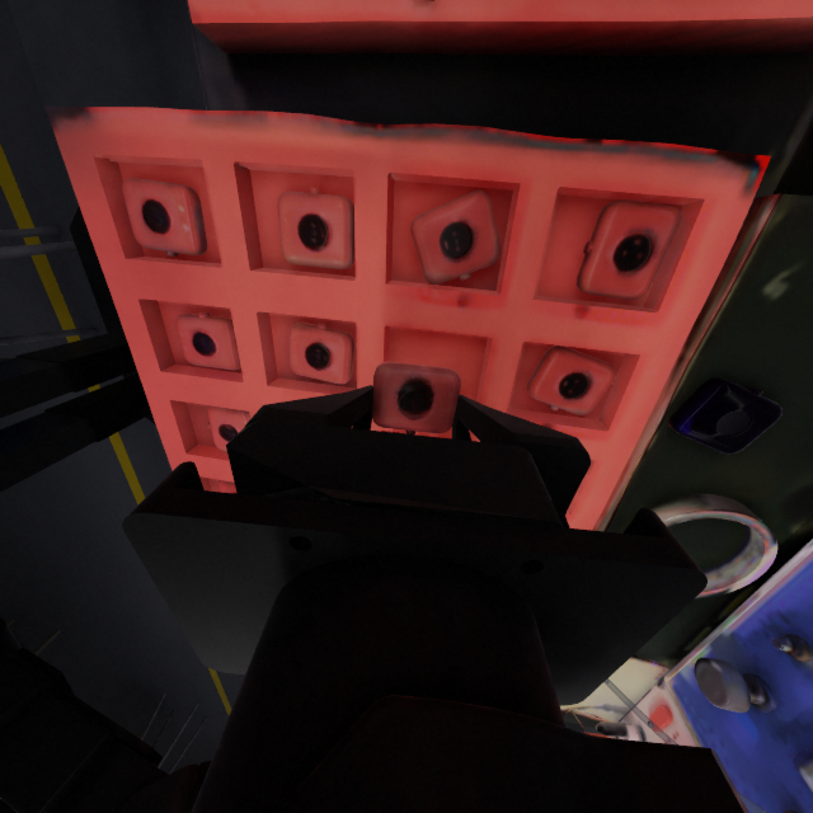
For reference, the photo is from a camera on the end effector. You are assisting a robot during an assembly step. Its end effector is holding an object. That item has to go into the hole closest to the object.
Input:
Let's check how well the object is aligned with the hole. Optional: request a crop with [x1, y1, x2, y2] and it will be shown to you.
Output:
[300, 240, 550, 490]
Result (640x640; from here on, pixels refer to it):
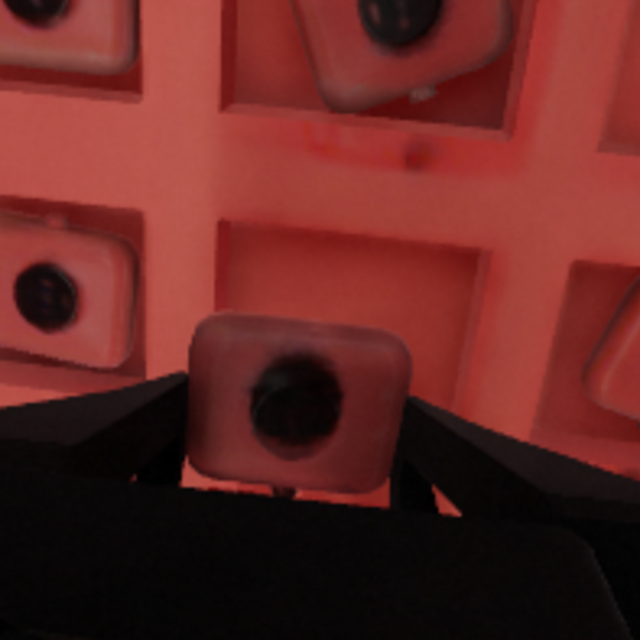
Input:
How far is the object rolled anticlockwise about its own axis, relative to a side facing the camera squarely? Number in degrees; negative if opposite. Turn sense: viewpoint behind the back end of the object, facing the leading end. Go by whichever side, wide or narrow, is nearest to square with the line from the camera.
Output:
-4
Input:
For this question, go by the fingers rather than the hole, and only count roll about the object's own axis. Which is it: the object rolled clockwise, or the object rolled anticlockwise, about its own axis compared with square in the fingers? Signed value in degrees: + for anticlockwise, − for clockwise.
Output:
0
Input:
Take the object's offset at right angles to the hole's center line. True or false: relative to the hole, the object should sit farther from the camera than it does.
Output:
False
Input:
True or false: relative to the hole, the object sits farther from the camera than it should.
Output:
True
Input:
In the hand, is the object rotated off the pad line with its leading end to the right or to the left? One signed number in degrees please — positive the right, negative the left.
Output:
0
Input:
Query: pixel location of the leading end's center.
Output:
(294, 397)
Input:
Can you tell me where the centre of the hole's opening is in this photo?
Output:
(341, 336)
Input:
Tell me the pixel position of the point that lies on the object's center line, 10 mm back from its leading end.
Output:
(293, 423)
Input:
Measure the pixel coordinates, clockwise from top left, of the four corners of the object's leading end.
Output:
(194, 303), (416, 328), (384, 480), (186, 459)
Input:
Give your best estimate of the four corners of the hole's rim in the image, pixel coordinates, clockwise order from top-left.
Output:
(217, 217), (497, 248), (455, 444), (208, 411)
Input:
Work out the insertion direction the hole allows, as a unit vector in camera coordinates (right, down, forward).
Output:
[0.14, -0.45, 0.88]
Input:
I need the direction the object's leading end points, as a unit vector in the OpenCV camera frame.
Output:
[0.05, -0.51, 0.86]
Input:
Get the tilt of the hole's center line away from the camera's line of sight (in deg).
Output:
20°
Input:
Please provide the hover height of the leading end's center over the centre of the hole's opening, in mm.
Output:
35.1 mm
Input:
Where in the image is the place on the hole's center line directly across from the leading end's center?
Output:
(330, 398)
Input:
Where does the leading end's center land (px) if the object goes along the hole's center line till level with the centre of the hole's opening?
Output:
(312, 335)
